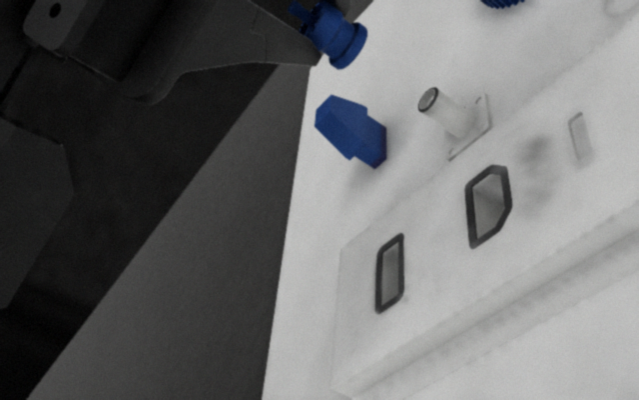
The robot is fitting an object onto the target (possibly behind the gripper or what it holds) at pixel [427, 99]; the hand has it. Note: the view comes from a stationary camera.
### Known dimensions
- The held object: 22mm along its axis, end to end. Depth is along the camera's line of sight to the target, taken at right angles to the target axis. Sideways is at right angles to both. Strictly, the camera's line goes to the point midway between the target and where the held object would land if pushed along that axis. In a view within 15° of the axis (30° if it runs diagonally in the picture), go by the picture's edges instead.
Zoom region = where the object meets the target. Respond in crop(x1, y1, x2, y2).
crop(260, 0, 460, 200)
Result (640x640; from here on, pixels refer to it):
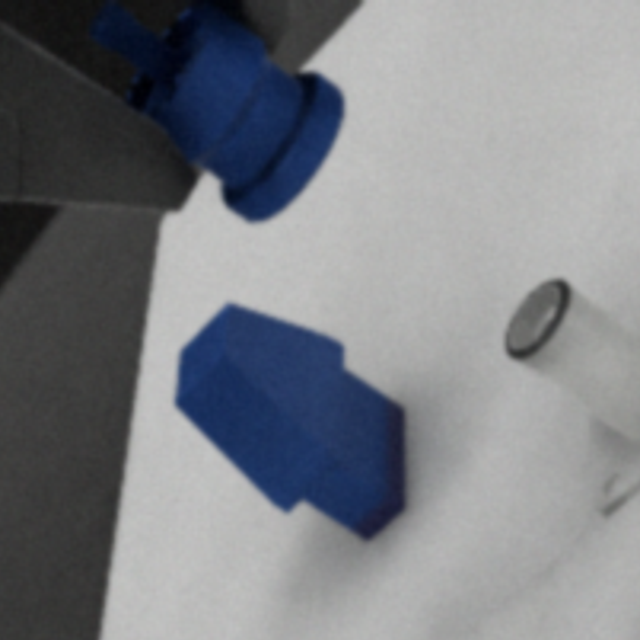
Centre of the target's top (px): x=534, y=316
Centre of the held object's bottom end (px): x=296, y=157
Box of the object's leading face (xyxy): [246, 88, 347, 226]
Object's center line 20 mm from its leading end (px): x=119, y=30
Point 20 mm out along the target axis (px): x=367, y=198
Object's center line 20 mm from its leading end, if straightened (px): x=118, y=32
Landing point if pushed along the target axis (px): x=502, y=302
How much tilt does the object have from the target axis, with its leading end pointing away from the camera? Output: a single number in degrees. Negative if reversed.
0.8
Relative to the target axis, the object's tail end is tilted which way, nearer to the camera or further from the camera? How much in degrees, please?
Nearer, 0.8 deg
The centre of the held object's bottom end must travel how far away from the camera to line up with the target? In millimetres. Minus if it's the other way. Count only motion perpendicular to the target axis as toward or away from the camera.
-7.6
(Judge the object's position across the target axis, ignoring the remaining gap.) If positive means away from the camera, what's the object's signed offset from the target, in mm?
+7.6 mm
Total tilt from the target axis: 0.9 deg
